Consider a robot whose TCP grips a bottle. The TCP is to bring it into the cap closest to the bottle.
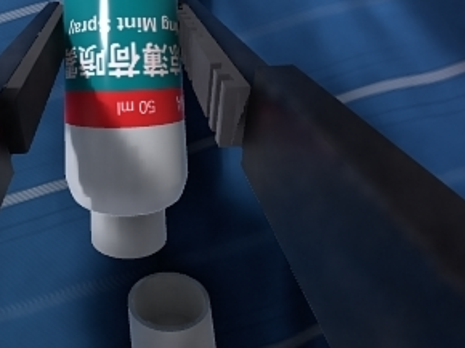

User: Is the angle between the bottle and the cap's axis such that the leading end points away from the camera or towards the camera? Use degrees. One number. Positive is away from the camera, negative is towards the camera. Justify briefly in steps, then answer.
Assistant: If it were straight, the bottle would be seen about 65° from end-on
It's seen about 64° from end-on
Its back end leans 65 - 64 = 1° towards the camera, so its leading end points away from the camera
Answer: 1

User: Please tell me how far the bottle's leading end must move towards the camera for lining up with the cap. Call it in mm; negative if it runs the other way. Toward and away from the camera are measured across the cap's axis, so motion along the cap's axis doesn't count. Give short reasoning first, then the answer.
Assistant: Leading end at (128, 235), cap at (167, 298)
Gap along the axis ≈ 23.9 mm
Pushed straight in, it lands at (138, 334)
Its miss has a component of 34.1 px towards the camera
Scale that way ≈ 2.77 px/mm
Offset = 34.1 / 2.77 = 12.3 mm
Answer: -12.3

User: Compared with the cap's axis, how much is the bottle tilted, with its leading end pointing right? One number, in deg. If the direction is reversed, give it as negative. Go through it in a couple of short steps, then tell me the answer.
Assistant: Leading end at (128, 235)
50 mm back along its center line: (122, 54)
If it were straight, that would be at (111, 55)
The difference has a component of 10.8 px right
At about 3.34 px/mm, that's 10.8 / 3.34 = 3.2 mm
Its back end leans asin(3.2 / 50) = 4° that way, so its leading end points left
Answer: -4

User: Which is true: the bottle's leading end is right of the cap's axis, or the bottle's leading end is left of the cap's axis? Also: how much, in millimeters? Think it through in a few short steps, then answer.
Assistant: Leading end at (128, 235), cap at (167, 298)
Gap along the axis ≈ 23.9 mm
Pushed straight in, it lands at (138, 334)
Its miss has a component of 33.2 px left
Scale that way ≈ 3.53 px/mm
Offset = 33.2 / 3.53 = 9.4 mm
Answer: Left, 9.4 mm

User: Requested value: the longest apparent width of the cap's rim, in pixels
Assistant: 72 px

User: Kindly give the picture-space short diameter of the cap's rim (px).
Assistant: 52 px

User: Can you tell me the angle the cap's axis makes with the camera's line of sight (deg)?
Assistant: 57 deg

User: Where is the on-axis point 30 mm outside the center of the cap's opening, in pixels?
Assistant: (156, 193)
